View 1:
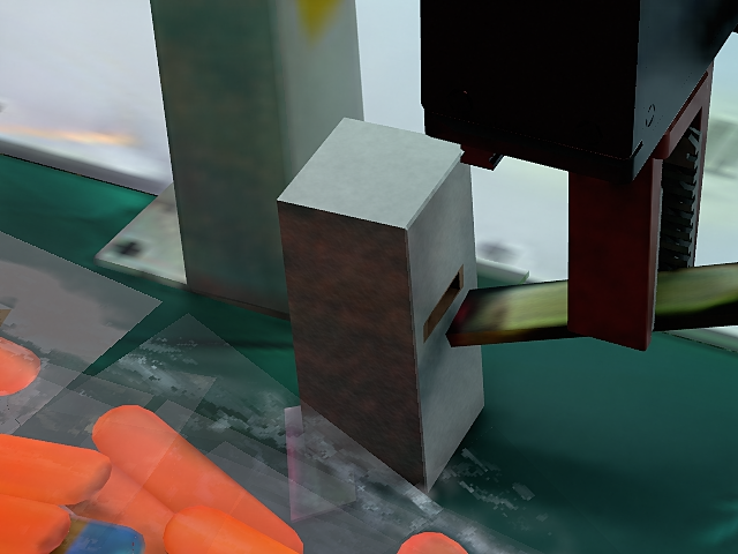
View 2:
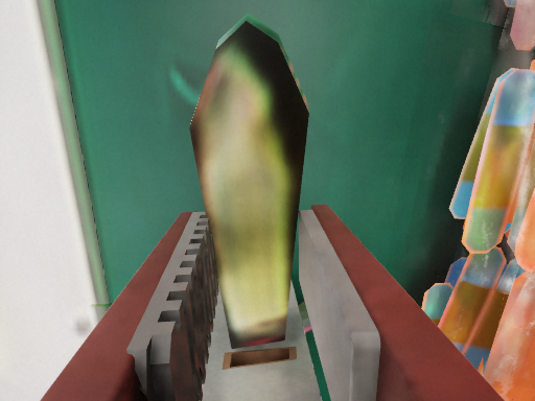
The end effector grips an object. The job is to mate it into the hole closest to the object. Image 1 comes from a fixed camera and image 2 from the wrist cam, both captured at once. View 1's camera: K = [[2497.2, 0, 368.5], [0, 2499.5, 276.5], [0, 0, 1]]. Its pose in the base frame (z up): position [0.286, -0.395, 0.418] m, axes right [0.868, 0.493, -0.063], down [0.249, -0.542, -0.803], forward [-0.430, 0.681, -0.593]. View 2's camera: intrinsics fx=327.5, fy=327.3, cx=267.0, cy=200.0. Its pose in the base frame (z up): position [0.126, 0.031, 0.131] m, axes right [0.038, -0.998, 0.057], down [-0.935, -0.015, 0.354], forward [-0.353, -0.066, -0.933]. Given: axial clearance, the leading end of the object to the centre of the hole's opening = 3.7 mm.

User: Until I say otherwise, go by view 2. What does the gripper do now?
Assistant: Swing the object's tail end 21° away from the camera, pivoting on its leading end. Move the object 4 mm towards the camera. Then slide it straight in.
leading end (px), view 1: [458, 318]
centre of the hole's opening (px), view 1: [443, 303]
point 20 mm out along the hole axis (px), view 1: [519, 320]
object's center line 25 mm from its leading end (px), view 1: [546, 309]
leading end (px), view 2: [258, 340]
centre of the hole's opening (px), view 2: [260, 357]
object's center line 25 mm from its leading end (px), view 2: [256, 299]
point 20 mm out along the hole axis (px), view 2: [257, 307]
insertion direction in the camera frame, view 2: [0.04, 0.93, 0.36]
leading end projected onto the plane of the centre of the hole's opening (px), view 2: [259, 348]
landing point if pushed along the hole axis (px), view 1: [444, 315]
